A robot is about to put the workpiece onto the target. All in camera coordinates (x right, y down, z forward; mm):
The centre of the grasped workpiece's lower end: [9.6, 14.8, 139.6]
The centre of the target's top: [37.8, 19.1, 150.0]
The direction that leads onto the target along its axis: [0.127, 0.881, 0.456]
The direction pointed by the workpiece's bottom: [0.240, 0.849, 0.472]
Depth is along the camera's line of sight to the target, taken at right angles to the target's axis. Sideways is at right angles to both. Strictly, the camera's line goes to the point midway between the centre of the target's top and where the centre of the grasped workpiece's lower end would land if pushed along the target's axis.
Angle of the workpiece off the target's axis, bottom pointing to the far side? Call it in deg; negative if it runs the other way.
2
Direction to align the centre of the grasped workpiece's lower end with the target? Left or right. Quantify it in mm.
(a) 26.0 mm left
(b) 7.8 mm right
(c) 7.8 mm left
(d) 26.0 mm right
d
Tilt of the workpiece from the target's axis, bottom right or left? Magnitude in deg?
Right, 6°
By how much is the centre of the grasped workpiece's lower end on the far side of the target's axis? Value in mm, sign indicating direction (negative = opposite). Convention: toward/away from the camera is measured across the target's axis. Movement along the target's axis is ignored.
-10.1
